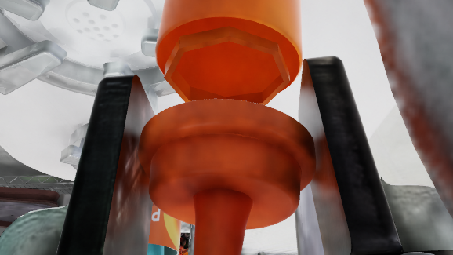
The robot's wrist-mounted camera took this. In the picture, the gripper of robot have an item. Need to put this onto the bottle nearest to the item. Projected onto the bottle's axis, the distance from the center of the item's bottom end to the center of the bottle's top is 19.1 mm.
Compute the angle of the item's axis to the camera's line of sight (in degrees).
58°
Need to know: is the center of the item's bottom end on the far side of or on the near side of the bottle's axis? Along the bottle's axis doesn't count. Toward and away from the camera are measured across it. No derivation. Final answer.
Near side
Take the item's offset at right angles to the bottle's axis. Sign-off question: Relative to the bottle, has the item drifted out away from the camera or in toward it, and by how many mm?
In toward the camera, 2.2 mm
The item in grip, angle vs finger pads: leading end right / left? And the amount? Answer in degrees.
Right, 4°
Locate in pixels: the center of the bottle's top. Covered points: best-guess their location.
(226, 80)
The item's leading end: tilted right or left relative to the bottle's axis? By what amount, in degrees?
Right, 1°
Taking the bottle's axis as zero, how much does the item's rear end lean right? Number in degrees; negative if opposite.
-1
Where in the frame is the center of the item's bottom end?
(226, 149)
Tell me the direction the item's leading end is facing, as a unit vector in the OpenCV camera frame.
[0.04, -0.80, 0.60]
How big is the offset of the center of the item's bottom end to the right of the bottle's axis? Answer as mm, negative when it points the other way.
0.3
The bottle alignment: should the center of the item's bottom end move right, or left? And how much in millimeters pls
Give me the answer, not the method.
Left, 0.3 mm
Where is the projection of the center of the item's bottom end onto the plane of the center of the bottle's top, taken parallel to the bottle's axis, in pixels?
(227, 74)
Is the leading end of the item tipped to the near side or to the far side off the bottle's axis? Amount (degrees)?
Far side, 6°
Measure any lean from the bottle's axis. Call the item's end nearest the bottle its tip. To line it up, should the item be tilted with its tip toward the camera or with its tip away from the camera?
Tilt it 6° with its tip toward the camera.
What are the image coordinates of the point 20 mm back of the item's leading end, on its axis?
(222, 248)
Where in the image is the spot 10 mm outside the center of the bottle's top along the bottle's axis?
(225, 116)
